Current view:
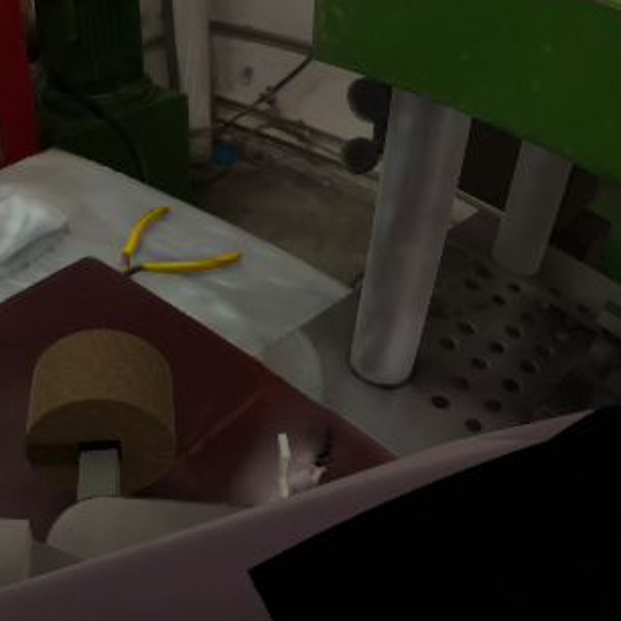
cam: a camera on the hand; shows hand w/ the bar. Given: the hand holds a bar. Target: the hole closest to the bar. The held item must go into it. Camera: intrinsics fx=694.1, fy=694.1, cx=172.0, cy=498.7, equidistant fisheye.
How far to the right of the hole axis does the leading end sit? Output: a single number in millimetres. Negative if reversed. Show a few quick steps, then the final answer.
Leading end at [100, 461], hole at [100, 452]
Gap along the axis ≈ 5.3 mm
Pushed straight in, it lands at [100, 451]
Its miss has a component of 0.5 px right
Scale that way ≈ 2.39 px/mm
Offset = 0.5 / 2.39 = 0.2 mm
Answer: 0.2
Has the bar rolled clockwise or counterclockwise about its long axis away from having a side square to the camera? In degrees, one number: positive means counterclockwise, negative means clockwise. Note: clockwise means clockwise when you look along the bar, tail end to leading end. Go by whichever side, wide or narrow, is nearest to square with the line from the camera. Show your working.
Across its leading end, its midline runs from [82, 463] to [118, 459]
Square to the camera, that would run from [82, 460] to [118, 462]
So it's rolled about 10° counterclockwise
Answer: 10
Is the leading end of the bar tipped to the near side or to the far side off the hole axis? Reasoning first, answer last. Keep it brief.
If it were straight, the bar would be seen about 50° from end-on
It's seen about 36° from end-on
Its tail end leans 50 - 36 = 14° to the near side, so its leading end points to the far side
Answer: far side
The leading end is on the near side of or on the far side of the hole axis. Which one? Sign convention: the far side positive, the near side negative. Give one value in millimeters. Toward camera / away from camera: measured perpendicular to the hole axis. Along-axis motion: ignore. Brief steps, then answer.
Leading end at [100, 461], hole at [100, 452]
Gap along the axis ≈ 5.3 mm
Pushed straight in, it lands at [100, 451]
Its miss has a component of 0.3 px to the near side
Scale that way ≈ 1.55 px/mm
Offset = 0.3 / 1.55 = 0.2 mm
Answer: -0.2
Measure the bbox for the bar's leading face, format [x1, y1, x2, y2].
[80, 447, 120, 474]
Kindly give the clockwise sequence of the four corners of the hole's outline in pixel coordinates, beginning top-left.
[77, 442], [119, 439], [122, 461], [82, 464]
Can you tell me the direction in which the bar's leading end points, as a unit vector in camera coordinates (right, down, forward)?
[-0.06, -0.64, 0.77]
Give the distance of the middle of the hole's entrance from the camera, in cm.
29.1 cm
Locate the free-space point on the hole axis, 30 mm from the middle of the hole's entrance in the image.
[98, 510]
